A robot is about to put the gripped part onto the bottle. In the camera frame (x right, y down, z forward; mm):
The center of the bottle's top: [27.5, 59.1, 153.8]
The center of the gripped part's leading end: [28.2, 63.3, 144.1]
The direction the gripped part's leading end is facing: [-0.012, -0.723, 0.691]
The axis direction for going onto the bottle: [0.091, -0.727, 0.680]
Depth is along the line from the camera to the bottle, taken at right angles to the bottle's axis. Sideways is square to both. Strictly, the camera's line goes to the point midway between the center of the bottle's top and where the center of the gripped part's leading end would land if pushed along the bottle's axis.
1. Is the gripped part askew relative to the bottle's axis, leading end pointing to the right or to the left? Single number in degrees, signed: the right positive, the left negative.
-6

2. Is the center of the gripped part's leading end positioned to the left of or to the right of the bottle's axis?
right

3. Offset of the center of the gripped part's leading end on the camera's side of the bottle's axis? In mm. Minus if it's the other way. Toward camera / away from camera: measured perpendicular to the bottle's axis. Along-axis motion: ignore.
4
